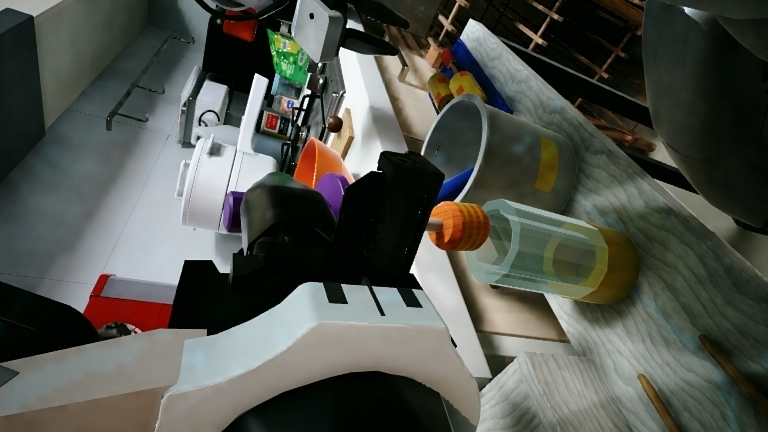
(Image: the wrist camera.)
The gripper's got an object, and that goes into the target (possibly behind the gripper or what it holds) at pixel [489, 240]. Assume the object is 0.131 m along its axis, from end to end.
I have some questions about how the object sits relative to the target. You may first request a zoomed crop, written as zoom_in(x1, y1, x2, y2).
zoom_in(370, 130, 530, 290)
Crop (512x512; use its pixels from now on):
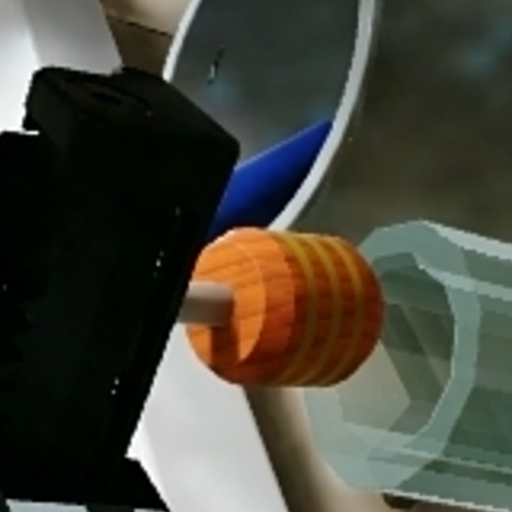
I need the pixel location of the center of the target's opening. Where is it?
(383, 353)
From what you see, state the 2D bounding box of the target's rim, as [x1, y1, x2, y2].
[322, 254, 453, 453]
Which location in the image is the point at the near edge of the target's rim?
(450, 370)
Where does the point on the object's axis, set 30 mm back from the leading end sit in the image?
(202, 303)
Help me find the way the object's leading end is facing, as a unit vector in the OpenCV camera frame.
[0.86, 0.06, 0.51]
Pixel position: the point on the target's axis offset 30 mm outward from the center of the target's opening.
(233, 320)
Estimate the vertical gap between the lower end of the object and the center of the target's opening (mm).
6 mm
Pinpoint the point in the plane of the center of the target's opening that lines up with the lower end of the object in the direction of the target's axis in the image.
(369, 320)
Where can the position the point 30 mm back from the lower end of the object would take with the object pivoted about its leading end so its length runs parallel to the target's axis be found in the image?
(189, 277)
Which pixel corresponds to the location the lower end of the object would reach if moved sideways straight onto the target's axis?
(352, 347)
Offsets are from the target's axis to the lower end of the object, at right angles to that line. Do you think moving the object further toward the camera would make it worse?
No
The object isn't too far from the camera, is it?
Yes, it is.
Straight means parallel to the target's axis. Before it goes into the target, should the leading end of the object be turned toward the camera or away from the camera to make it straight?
toward
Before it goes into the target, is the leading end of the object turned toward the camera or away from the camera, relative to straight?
away
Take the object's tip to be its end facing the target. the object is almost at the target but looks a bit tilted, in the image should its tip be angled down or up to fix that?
its tip should be angled down.
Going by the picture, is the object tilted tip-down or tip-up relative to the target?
tip-up
